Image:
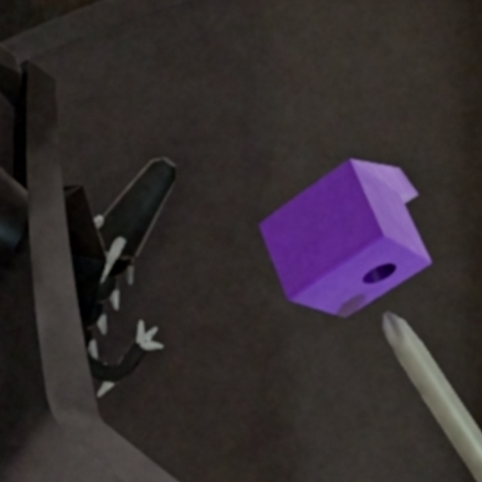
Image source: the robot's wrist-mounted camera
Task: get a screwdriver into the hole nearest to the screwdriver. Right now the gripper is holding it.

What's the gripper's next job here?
Swing the screwdriver's back end 7° to the left and 10° further from the camera, pivoting on its leading end. Shift the screwdriver 2 mm to the right and 1 mm nearer to the camera. Then guide it straight in.

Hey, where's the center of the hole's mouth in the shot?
(379, 273)

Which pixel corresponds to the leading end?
(386, 314)

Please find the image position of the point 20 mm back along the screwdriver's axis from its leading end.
(433, 386)

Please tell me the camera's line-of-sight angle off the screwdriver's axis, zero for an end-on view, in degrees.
59

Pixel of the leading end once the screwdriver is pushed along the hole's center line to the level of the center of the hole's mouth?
(371, 279)
